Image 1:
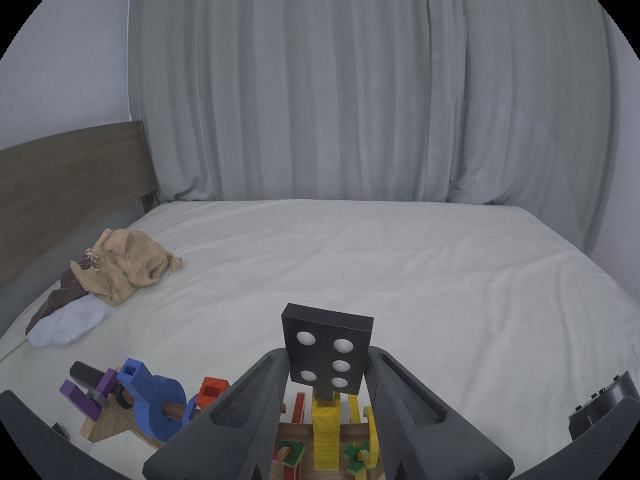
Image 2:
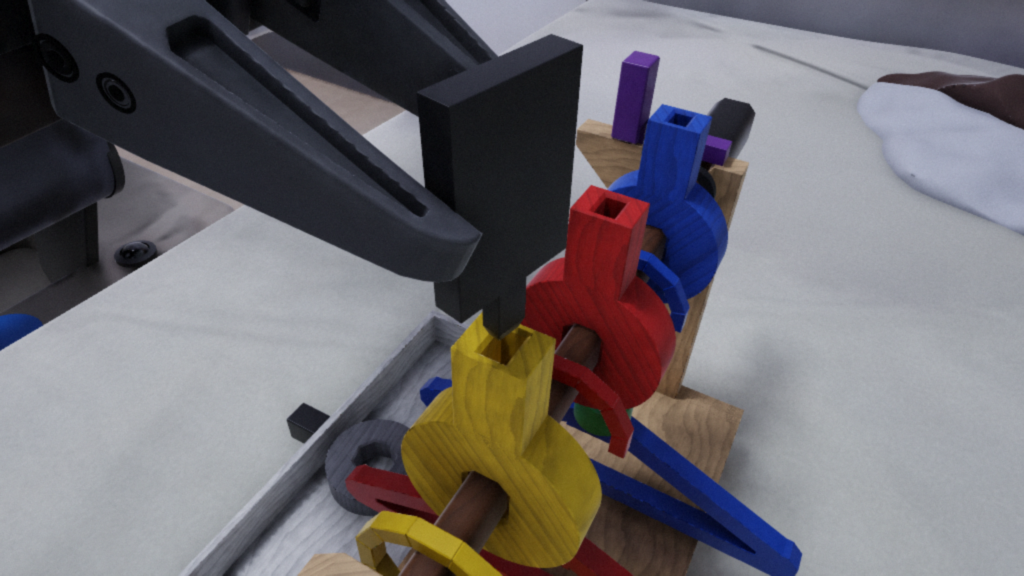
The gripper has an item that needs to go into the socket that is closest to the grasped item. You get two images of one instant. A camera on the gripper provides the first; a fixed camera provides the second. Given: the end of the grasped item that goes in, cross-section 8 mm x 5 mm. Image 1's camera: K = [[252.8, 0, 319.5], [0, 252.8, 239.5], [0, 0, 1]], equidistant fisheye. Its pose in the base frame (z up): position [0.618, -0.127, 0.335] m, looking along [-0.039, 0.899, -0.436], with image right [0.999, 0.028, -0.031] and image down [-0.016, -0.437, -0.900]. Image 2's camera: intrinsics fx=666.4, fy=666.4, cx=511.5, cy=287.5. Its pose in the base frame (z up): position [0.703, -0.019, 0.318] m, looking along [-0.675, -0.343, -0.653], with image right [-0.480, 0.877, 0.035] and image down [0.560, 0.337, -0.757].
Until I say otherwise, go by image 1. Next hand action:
Twist the item 14 deg counterclockwise, as seen from its tail end. Then guide it straight in.

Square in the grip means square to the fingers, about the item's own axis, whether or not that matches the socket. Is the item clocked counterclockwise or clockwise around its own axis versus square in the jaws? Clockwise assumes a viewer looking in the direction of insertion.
Clockwise
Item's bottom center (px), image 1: [325, 398]
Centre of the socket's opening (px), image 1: [326, 400]
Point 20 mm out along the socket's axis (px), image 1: [325, 380]
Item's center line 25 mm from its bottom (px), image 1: [326, 371]
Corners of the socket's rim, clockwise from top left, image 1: [316, 394], [336, 394], [336, 406], [315, 406]
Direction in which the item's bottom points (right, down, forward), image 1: [0.00, 0.89, 0.45]
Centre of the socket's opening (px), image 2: [503, 342]
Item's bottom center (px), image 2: [503, 330]
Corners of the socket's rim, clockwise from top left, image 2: [501, 322], [529, 334], [507, 364], [477, 351]
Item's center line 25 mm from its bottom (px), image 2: [504, 234]
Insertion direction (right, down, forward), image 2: [-0.04, 0.76, 0.65]
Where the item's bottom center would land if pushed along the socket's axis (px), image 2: [503, 341]
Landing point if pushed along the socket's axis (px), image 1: [325, 401]
